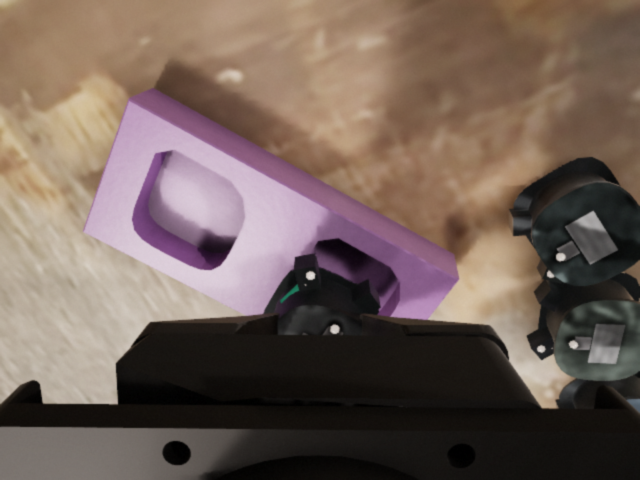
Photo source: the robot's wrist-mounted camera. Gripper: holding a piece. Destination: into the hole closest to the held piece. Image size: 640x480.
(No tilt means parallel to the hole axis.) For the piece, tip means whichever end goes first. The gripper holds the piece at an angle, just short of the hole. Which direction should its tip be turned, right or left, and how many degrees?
Right, 7 degrees
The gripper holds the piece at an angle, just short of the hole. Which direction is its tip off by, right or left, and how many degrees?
Left, 7 degrees
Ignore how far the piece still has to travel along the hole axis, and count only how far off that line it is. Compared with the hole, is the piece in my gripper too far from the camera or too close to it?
It's too far from the camera.
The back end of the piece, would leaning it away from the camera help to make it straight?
No
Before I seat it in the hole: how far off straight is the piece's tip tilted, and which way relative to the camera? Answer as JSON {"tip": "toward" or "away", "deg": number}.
{"tip": "toward", "deg": 2}
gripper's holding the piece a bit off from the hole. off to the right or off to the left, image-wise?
to the left
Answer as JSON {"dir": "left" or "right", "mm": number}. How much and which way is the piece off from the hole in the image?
{"dir": "left", "mm": 6.7}
